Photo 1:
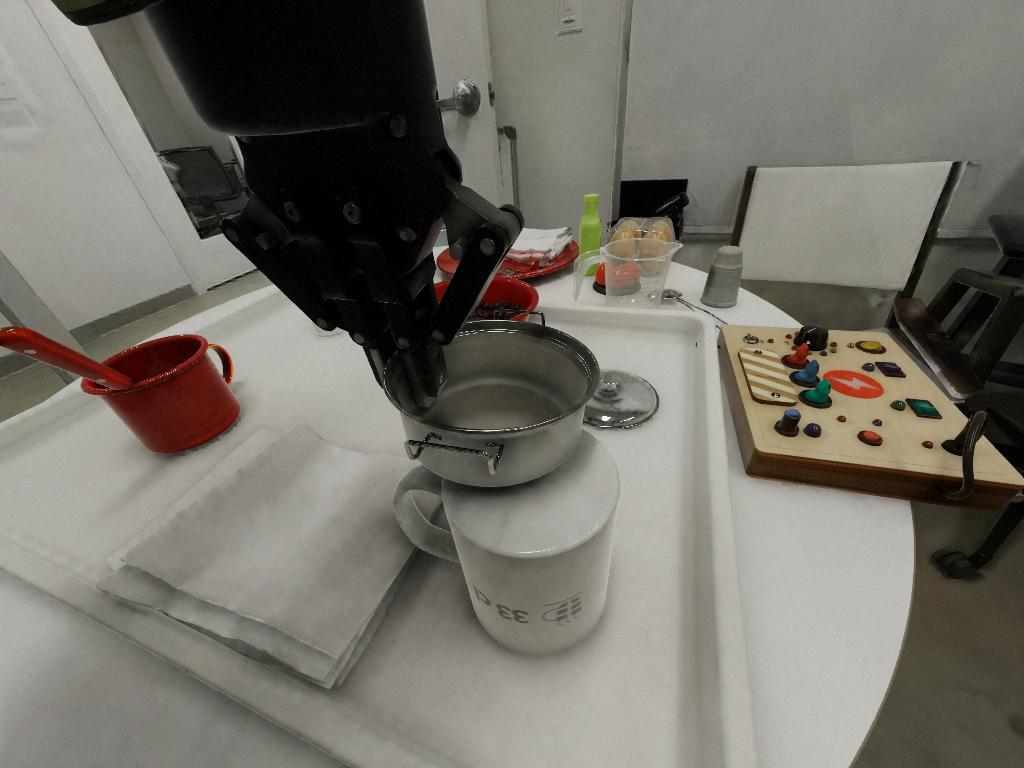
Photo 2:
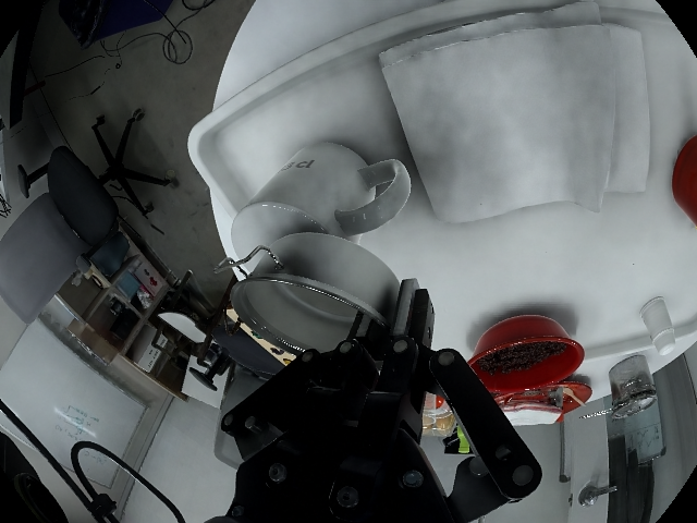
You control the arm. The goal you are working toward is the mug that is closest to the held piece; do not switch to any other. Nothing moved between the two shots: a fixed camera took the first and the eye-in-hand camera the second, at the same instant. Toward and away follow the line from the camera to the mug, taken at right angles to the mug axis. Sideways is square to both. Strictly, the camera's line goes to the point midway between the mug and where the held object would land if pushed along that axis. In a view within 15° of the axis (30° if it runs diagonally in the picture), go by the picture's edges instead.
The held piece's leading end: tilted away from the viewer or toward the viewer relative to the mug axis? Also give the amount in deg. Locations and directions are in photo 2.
5° toward
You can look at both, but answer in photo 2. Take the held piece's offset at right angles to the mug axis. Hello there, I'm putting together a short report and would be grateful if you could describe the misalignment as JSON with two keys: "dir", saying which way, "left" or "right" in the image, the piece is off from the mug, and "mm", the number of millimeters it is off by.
{"dir": "right", "mm": 33.6}
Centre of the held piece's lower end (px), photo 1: [494, 426]
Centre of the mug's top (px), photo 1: [528, 472]
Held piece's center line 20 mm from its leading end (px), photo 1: [493, 395]
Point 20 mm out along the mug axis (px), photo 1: [526, 441]
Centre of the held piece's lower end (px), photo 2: [332, 282]
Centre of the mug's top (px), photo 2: [284, 258]
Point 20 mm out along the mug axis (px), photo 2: [271, 281]
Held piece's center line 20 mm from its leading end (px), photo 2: [322, 308]
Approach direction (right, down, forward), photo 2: [0.25, -0.68, 0.69]
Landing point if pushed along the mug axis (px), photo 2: [334, 277]
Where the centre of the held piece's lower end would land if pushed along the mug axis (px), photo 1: [495, 431]
